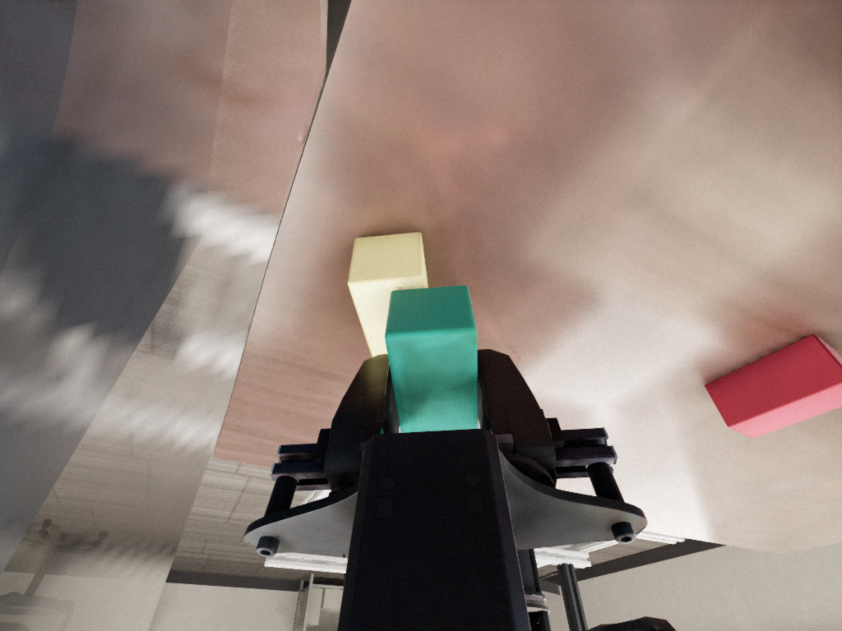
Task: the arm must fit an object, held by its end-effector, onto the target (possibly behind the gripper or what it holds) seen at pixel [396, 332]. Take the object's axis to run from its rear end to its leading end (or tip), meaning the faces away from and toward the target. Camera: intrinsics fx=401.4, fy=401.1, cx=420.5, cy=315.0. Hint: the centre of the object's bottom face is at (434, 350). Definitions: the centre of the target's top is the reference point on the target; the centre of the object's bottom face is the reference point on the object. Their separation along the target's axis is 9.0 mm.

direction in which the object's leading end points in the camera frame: [0.00, -0.55, 0.83]
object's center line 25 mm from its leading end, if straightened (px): (436, 404)
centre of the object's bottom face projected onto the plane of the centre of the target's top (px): (433, 333)
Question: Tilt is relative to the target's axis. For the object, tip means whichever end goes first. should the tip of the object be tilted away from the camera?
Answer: no
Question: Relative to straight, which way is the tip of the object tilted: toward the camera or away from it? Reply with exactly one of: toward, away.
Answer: away
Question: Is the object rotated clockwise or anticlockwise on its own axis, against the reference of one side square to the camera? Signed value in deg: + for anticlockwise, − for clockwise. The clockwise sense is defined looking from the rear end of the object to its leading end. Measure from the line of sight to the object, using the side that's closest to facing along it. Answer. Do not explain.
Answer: 2
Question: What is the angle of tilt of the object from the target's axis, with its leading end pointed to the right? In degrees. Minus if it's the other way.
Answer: 1
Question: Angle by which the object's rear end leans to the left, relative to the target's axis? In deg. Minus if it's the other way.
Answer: 1
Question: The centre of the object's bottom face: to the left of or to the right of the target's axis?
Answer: right
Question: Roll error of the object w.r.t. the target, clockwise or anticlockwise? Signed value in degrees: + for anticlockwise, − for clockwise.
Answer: -1
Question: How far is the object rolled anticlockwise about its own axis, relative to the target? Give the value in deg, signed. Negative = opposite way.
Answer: -1
